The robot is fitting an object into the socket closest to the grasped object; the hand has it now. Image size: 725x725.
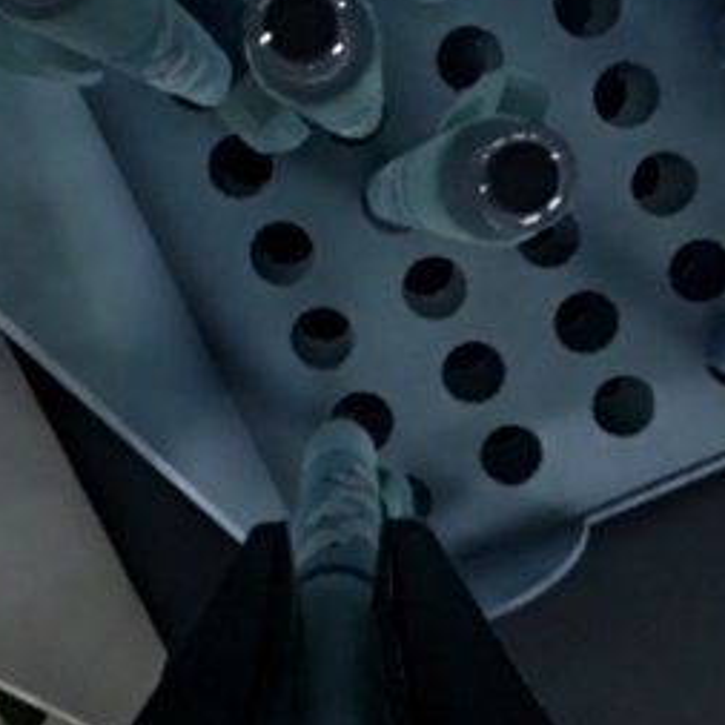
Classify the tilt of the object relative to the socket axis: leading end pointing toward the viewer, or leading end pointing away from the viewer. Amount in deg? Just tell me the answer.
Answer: away, 8.4°
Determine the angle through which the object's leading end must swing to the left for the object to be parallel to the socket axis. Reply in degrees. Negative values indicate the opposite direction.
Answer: -0.5
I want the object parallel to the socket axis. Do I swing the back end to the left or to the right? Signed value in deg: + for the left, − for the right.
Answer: 0.5
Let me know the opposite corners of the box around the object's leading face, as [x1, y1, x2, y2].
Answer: [318, 415, 363, 461]
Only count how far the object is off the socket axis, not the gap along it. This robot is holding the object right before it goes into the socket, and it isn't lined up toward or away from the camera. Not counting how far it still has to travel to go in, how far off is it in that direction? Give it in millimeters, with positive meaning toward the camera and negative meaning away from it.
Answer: -2 mm
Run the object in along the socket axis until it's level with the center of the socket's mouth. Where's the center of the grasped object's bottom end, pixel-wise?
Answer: (341, 434)
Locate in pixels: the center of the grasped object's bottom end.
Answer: (341, 438)
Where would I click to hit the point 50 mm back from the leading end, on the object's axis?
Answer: (338, 513)
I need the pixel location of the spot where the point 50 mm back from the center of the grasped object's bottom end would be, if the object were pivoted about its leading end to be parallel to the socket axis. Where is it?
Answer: (333, 566)
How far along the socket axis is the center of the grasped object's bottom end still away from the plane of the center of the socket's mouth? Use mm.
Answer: 2 mm
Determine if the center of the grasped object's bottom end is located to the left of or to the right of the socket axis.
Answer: left
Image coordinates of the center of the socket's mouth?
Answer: (362, 422)
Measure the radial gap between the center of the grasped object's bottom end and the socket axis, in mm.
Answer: 4 mm
